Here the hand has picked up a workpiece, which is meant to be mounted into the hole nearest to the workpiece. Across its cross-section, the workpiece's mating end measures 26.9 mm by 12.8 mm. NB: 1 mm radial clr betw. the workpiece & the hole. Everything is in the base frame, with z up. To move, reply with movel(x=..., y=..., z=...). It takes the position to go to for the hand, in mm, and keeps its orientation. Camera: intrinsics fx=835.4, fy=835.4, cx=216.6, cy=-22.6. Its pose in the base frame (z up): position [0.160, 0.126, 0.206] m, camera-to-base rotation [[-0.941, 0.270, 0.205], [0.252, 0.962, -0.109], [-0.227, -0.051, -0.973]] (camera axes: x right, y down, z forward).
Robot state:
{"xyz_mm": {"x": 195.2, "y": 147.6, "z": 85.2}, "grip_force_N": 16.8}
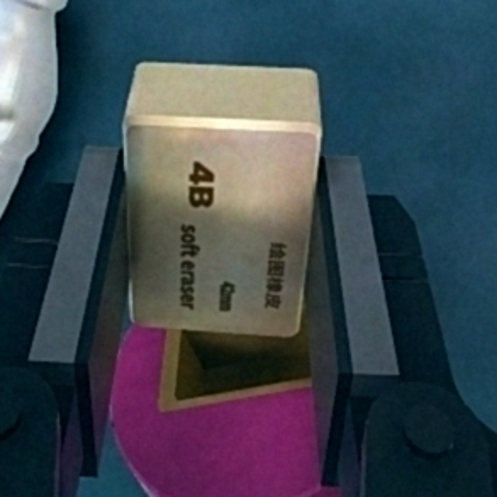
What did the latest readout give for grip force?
16.8 N

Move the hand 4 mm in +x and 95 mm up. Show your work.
Now at {"x": 195.2, "y": 147.6, "z": 85.2}
Move by {"x": 4.0, "y": 0.0, "z": 95.0}
x: 195.2 + 4.0 = 199.2
y: 147.6 + 0.0 = 147.6
z: 85.2 + 95.0 = 180.2
Answer: movel(x=199.2, y=147.6, z=180.2)
